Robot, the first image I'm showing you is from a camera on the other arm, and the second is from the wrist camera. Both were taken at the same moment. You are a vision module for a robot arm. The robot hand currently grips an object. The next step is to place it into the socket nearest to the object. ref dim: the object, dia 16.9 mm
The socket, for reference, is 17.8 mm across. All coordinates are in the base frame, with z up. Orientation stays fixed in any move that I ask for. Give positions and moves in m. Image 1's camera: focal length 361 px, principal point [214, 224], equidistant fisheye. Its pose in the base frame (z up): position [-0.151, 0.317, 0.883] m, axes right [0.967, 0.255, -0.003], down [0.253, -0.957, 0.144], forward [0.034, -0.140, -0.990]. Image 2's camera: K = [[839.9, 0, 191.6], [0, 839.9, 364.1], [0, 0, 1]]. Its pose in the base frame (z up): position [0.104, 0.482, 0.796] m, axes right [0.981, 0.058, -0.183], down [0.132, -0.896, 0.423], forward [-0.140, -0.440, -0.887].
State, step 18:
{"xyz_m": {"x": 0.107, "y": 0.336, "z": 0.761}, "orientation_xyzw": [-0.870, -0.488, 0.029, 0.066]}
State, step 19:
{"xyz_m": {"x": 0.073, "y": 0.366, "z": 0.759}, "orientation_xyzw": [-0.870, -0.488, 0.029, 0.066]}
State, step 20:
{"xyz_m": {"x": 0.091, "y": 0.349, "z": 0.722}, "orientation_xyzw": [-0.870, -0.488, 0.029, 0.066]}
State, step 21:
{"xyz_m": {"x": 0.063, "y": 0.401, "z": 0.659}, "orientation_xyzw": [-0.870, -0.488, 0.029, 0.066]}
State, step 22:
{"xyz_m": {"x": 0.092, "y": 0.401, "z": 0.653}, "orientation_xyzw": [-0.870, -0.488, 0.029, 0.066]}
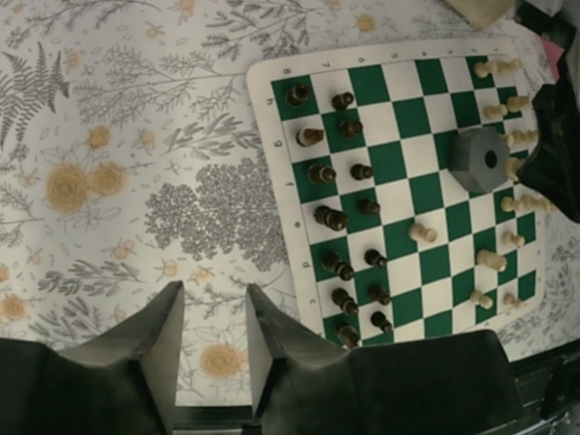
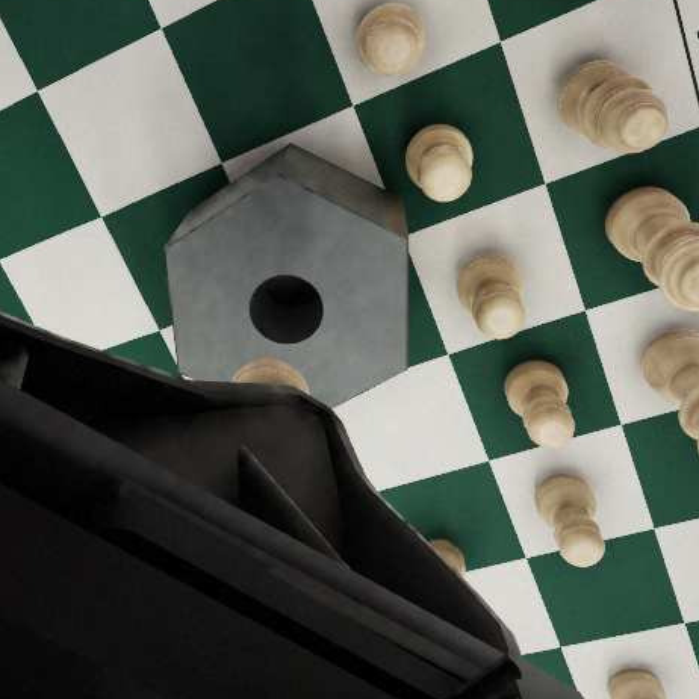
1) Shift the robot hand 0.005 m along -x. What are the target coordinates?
{"x": 0.087, "y": 0.401, "z": 0.653}

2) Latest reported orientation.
[-0.870, -0.488, 0.029, 0.066]

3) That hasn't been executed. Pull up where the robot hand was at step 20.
{"x": 0.091, "y": 0.349, "z": 0.722}
